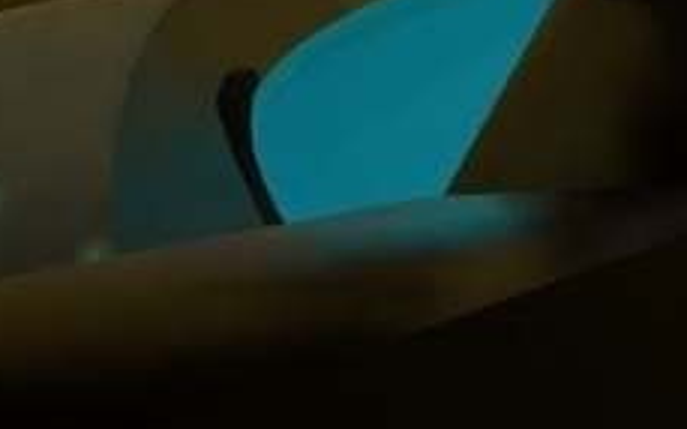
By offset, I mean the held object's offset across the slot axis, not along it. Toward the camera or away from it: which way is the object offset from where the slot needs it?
Toward
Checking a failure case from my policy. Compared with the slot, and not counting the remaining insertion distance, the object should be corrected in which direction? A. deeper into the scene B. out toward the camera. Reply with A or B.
A
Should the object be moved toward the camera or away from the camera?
away from the camera
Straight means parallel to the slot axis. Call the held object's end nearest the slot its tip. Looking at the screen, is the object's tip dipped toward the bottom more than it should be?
Yes
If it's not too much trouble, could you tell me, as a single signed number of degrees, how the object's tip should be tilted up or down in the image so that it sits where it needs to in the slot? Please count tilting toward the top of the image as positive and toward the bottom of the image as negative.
+18°
